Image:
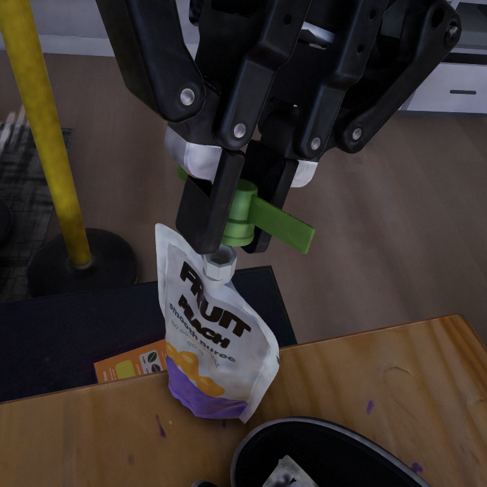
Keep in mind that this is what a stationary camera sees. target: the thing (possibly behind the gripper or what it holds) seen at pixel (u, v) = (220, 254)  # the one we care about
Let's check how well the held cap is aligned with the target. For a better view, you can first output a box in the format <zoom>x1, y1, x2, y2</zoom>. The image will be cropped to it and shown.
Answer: <zoom>160, 160, 300, 300</zoom>
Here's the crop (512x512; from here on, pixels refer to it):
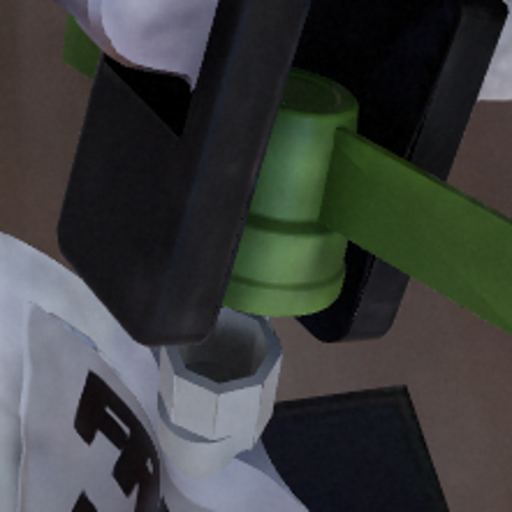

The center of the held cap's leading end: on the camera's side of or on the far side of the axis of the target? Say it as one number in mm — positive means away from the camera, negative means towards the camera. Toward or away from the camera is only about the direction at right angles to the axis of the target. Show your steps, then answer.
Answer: Leading end at [251, 273], target at [222, 344]
Gap along the axis ≈ 9.2 mm
Pushed straight on, it lands at [243, 329]
Its miss has a component of 17.6 px away from the camera
Scale that way ≈ 7.67 px/mm
Offset = 17.6 / 7.67 = 2.3 mm
So: 2.3

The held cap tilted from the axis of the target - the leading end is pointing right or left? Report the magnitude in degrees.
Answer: 4° left

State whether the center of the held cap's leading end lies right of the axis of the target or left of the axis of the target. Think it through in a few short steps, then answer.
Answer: Leading end at [251, 273], target at [222, 344]
Gap along the axis ≈ 9.2 mm
Pushed straight on, it lands at [243, 329]
Its miss has a component of 18.1 px right
Scale that way ≈ 9.61 px/mm
Offset = 18.1 / 9.61 = 1.9 mm
So: Right

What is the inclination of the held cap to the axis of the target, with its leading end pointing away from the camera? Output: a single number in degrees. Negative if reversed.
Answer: -25
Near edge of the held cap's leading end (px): [248, 316]
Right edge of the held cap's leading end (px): [340, 291]
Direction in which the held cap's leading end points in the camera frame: [-0.21, 0.87, 0.45]
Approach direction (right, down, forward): [-0.12, 0.61, 0.78]
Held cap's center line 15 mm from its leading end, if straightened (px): [266, 171]
